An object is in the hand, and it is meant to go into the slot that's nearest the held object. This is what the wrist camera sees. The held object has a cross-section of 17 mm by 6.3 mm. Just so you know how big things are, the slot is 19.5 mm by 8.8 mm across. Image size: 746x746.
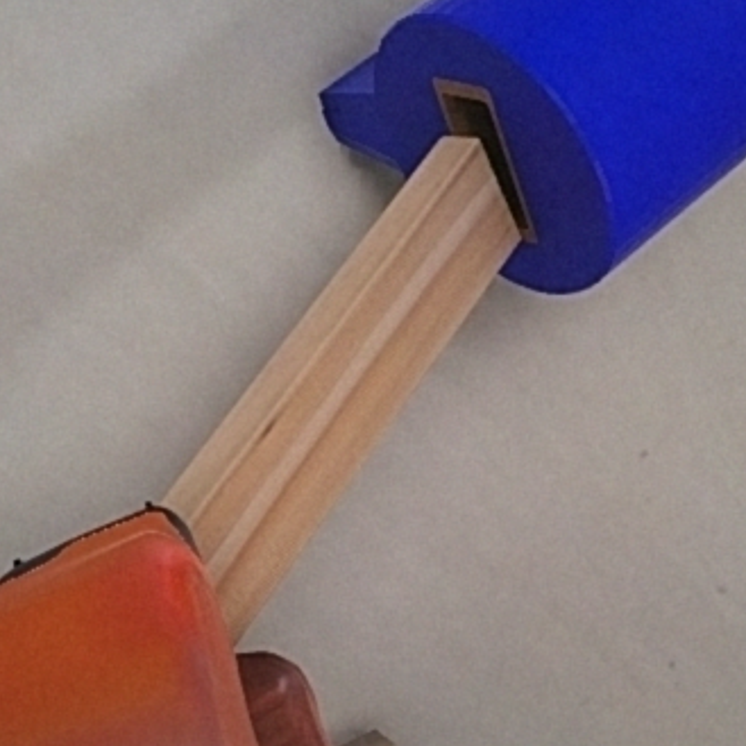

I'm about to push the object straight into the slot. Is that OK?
No. Tilt the object's back end 13 degrees toward the top of the picture and 8 degrees away from the viewer, pivoting on its leading end. Shift the object 2.4 mm toward the top of the picture and 1.6 mm toward the viewer. Then guide it straight in.

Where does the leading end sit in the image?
x=483, y=187

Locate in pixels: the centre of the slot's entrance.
x=485, y=162

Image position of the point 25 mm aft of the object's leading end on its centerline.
x=384, y=321

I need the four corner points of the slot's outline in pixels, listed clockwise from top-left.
x=440, y=92, x=487, y=102, x=529, y=230, x=484, y=216

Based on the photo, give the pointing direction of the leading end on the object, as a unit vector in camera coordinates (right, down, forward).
[0.55, -0.72, 0.43]

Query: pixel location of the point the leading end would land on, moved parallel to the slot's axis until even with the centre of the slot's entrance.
x=491, y=180

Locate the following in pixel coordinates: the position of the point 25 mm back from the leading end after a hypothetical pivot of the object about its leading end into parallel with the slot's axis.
x=342, y=296
